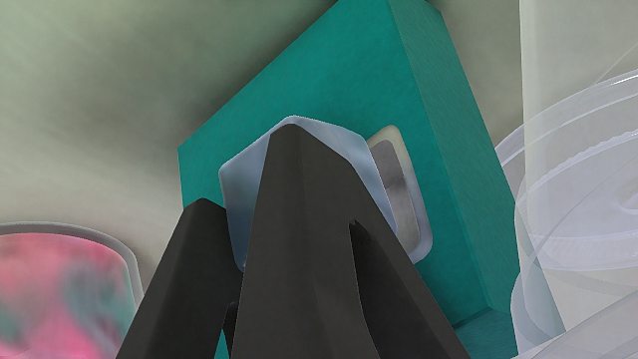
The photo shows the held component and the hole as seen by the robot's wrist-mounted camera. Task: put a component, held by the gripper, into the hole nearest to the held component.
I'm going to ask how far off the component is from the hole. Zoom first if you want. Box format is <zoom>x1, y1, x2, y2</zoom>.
<zoom>260, 60, 550, 350</zoom>
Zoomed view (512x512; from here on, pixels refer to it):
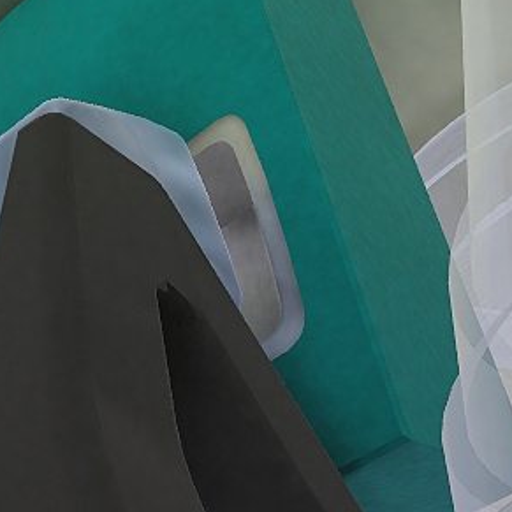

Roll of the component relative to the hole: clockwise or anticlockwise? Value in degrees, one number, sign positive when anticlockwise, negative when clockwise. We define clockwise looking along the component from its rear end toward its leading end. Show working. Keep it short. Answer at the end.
Across its leading end, its midline runs from (120, 179) to (173, 357)
Matched to the hole, that would run from (117, 181) to (178, 354)
So it's rolled about 3° clockwise
Final answer: -3

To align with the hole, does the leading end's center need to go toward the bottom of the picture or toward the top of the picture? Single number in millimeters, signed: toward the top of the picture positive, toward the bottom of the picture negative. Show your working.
Leading end at (146, 265), hole at (172, 282)
Gap along the axis ≈ 3.5 mm
Pushed straight in, it lands at (173, 275)
Its miss has a component of 6.7 px toward the top of the picture
Scale that way ≈ 11.1 px/mm
Offset = 6.7 / 11.1 = 0.6 mm
Final answer: -0.6

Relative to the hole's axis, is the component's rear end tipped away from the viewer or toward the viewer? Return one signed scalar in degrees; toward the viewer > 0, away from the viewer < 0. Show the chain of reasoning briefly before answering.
If it were straight, the component would be seen about 47° from end-on
It's seen about 40° from end-on
Its rear end leans 47 - 40 = 7° toward the viewer, so its leading end points away from the viewer
Final answer: 7

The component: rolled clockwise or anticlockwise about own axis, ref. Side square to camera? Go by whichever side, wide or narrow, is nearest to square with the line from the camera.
Anticlockwise
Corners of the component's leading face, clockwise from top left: (50, 225), (196, 130), (257, 312), (97, 399)
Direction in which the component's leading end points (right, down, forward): [0.65, 0.17, 0.74]
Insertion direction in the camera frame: [0.71, 0.28, 0.64]
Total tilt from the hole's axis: 9 deg
